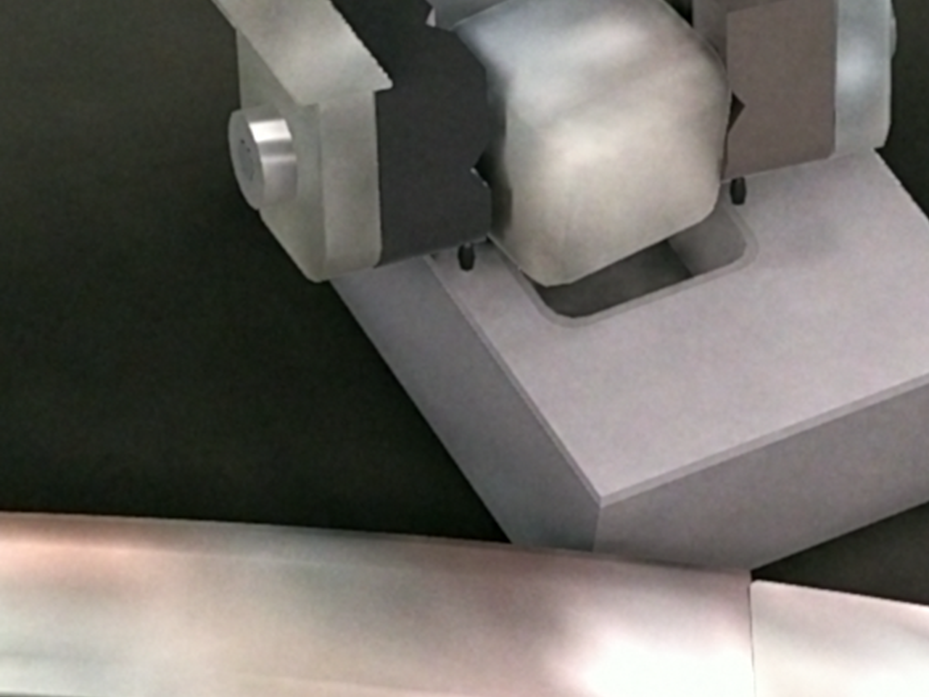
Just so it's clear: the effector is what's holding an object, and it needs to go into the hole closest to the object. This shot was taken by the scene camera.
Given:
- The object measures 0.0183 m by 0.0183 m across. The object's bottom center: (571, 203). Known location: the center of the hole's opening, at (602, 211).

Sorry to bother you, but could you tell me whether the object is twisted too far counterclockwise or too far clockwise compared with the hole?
Counterclockwise
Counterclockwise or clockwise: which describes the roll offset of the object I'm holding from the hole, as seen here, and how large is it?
Counterclockwise, 6°.
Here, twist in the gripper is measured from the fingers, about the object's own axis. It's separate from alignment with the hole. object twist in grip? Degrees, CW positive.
-14°
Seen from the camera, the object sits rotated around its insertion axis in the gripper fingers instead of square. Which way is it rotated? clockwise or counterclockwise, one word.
counterclockwise
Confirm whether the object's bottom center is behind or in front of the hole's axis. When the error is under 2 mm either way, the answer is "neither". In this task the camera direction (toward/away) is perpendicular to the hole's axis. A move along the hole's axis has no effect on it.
In front
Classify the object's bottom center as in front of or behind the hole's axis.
In front
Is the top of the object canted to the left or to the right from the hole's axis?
Left
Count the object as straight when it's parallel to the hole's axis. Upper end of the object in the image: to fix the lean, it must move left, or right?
right
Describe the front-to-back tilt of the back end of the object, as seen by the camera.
Leaning away from the camera
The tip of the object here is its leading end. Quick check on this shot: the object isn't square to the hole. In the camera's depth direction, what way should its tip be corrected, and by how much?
Away from the camera, 3°
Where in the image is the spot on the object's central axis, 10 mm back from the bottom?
(580, 114)
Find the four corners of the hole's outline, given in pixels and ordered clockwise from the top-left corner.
(447, 169), (643, 100), (758, 254), (560, 326)
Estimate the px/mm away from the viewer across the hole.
8.9
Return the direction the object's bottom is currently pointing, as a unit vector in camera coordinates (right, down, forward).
[-0.09, 0.67, 0.74]
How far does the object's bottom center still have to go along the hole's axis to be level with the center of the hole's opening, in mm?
4.3 mm
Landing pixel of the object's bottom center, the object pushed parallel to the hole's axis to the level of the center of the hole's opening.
(565, 237)
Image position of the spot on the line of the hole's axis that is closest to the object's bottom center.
(608, 177)
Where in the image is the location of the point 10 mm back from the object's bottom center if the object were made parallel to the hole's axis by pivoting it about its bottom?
(584, 120)
